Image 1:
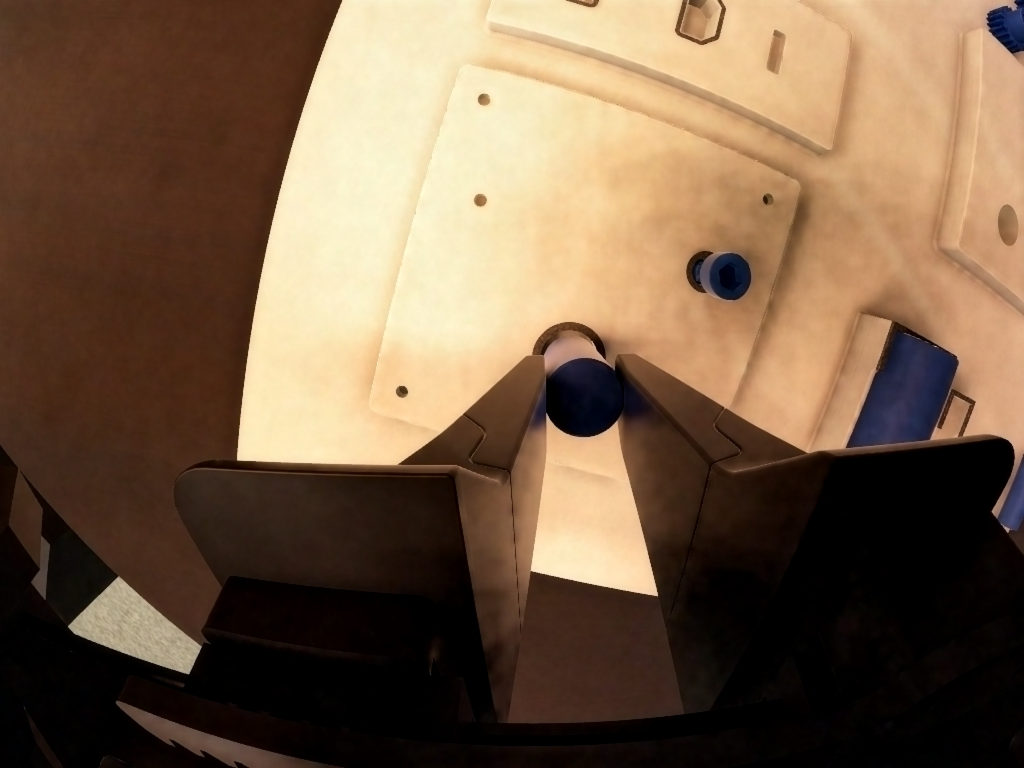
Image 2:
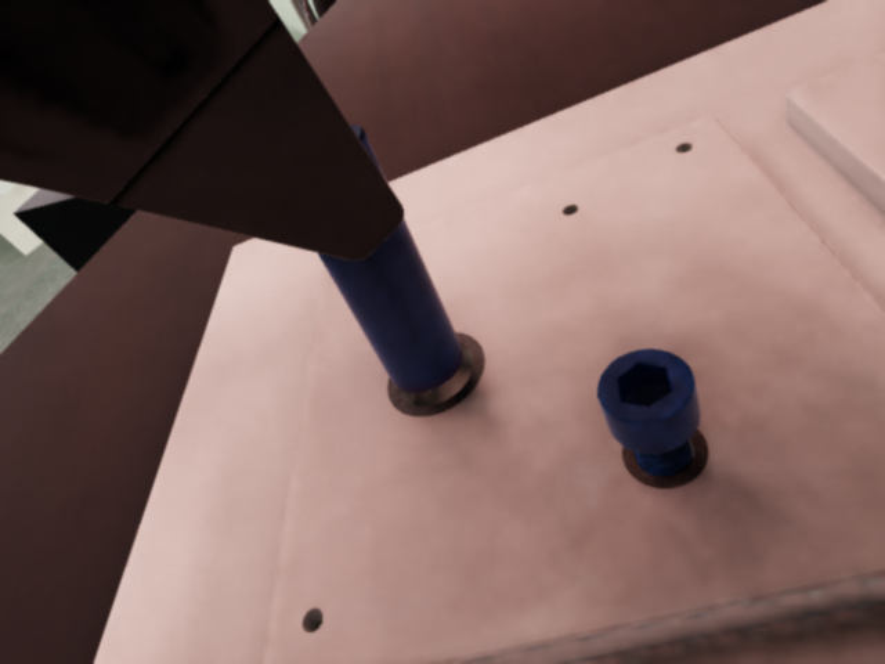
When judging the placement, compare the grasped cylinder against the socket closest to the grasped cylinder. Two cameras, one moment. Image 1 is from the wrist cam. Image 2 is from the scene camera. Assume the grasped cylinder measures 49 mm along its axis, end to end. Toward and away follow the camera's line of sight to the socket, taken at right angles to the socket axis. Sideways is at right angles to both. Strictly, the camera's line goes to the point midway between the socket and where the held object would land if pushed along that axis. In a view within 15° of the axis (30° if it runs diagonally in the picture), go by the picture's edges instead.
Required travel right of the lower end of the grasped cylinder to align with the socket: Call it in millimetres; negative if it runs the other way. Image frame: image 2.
0.5
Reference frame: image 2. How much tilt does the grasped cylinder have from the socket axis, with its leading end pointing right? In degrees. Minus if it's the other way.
-5
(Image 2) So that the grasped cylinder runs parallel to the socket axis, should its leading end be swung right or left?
right
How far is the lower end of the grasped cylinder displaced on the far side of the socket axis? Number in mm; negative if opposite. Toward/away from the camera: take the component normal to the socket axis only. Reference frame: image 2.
-0.1
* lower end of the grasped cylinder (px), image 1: (570, 362)
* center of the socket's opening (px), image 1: (569, 359)
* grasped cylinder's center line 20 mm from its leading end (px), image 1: (575, 374)
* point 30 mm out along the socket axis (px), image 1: (581, 385)
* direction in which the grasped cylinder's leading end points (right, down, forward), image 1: [0.05, -0.18, 0.98]
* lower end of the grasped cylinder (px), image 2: (427, 364)
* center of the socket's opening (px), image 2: (434, 372)
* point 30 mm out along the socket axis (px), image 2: (367, 268)
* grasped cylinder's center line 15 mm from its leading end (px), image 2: (400, 311)
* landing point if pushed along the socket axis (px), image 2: (433, 373)
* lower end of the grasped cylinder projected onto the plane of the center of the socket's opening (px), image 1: (569, 360)
